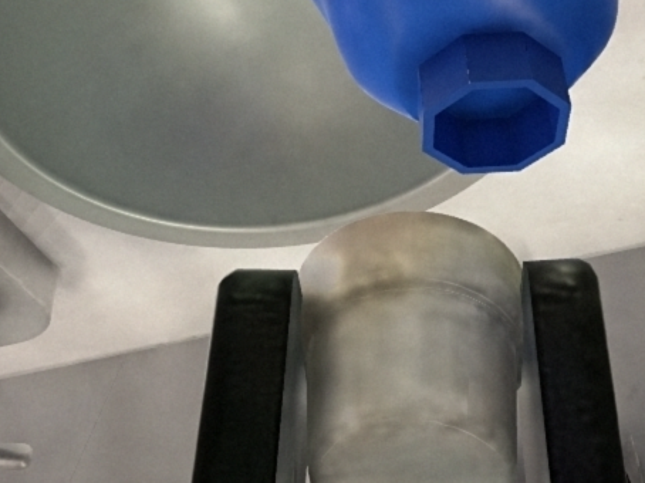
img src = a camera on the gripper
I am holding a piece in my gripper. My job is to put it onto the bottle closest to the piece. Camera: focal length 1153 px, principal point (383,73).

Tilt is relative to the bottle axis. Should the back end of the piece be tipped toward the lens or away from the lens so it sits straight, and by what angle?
Away from the lens, 13.7°
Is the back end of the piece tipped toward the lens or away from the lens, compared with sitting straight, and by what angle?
Toward the lens, 13.7°
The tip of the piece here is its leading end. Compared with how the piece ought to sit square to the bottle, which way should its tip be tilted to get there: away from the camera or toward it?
Toward it
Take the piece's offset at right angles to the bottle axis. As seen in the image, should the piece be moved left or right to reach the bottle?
Right
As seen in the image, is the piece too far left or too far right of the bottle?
Too far left
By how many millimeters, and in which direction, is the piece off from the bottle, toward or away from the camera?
7.0 mm toward the camera
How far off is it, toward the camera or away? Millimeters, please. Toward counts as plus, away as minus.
+7.0 mm
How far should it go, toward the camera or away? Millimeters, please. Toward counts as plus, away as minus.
-7.0 mm
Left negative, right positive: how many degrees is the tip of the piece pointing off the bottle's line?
3.3°
